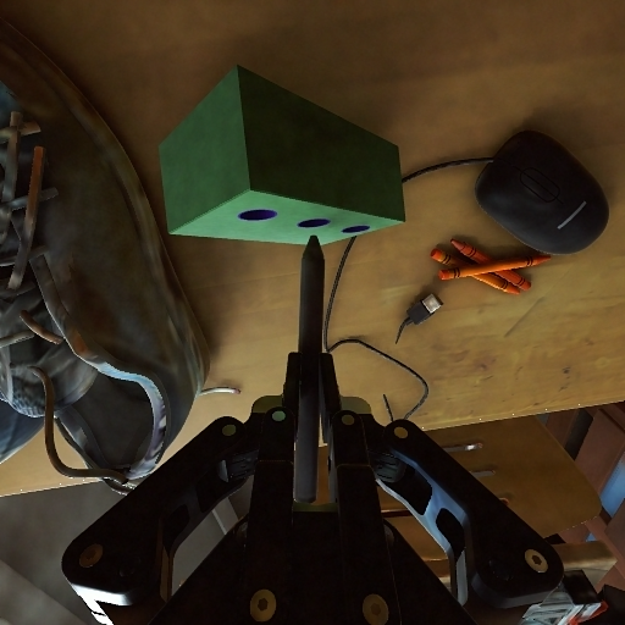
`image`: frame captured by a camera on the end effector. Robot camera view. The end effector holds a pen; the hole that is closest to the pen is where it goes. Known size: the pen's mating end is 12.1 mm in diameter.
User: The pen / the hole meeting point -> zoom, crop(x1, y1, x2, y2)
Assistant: crop(240, 180, 380, 320)
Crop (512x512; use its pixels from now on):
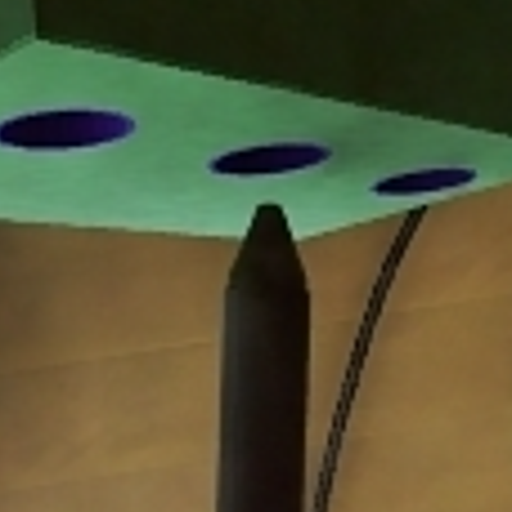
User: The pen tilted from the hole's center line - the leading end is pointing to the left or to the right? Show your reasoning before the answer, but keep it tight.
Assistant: Leading end at [270, 202]
30 mm back along its center line: [263, 420]
If it were straight, that would be at [293, 419]
The difference has a component of 30.0 px to the left
At about 7.31 px/mm, that's 30.0 / 7.31 = 4.1 mm
Its back end leans asin(4.1 / 30) = 8° that way, so its leading end points to the right
Answer: Right
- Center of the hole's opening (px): [269, 160]
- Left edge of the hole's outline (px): [214, 166]
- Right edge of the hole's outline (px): [325, 154]
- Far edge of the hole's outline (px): [270, 173]
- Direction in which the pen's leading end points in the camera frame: [0.03, -1.00, -0.01]
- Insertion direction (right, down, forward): [-0.10, -0.99, -0.02]
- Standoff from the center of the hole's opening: 5.6 mm
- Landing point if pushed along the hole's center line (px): [265, 161]
